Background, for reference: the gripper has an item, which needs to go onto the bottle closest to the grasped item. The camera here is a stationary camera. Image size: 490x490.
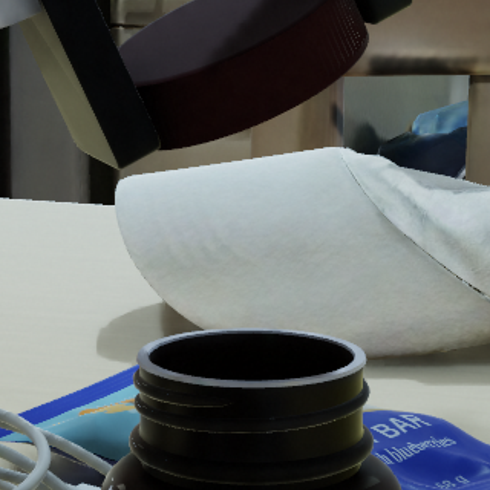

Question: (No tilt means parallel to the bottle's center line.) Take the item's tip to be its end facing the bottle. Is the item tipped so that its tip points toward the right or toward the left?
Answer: Its tip points toward the right.

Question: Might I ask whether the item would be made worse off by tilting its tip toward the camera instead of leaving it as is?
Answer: No

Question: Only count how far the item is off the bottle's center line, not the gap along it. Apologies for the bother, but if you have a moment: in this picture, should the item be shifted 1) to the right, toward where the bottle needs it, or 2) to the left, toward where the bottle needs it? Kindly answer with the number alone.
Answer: 1

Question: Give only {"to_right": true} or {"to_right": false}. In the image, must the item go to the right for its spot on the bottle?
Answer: {"to_right": true}

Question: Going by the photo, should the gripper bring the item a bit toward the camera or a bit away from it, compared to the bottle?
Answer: A bit toward the camera, 12.3 mm.
